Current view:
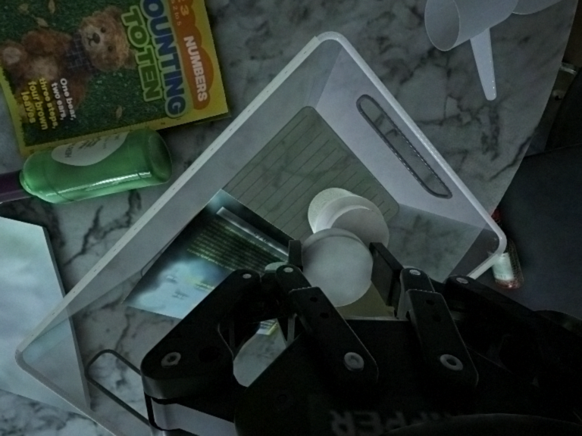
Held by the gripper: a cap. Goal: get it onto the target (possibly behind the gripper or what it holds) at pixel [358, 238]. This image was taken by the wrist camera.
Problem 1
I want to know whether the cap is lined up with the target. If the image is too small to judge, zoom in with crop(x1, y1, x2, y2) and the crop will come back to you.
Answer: crop(230, 160, 420, 350)
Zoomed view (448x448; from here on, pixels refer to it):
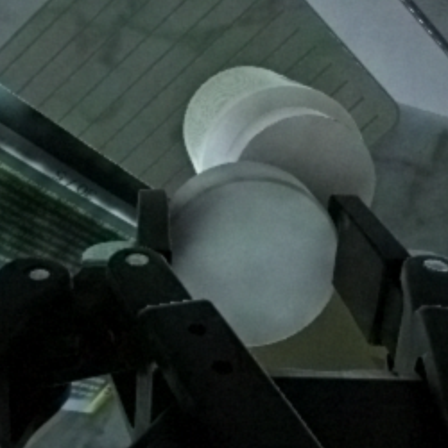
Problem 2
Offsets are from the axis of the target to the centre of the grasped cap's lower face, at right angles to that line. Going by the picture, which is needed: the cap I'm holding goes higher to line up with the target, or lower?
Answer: higher
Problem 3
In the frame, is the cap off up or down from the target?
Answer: down
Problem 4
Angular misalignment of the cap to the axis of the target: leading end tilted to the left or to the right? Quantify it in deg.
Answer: right, 1°
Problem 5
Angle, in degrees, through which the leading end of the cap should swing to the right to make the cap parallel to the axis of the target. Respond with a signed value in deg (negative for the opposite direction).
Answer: -1
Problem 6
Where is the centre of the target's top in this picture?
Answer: (303, 186)
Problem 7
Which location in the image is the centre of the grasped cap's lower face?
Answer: (240, 242)
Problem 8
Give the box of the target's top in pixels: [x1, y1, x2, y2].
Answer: [231, 115, 376, 254]
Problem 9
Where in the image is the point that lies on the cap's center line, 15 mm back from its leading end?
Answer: (249, 264)
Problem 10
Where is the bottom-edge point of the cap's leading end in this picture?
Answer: (237, 319)
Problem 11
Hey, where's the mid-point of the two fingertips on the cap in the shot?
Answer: (243, 222)
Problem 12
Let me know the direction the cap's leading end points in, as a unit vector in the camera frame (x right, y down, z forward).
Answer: [-0.01, -0.22, 0.98]
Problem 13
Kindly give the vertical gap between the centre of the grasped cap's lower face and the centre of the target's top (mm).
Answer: 4 mm
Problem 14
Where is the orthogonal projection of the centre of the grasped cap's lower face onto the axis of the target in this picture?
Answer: (308, 190)
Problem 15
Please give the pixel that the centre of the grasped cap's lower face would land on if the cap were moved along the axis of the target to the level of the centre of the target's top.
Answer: (237, 236)
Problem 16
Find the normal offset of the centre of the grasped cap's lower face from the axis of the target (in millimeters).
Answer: 23 mm
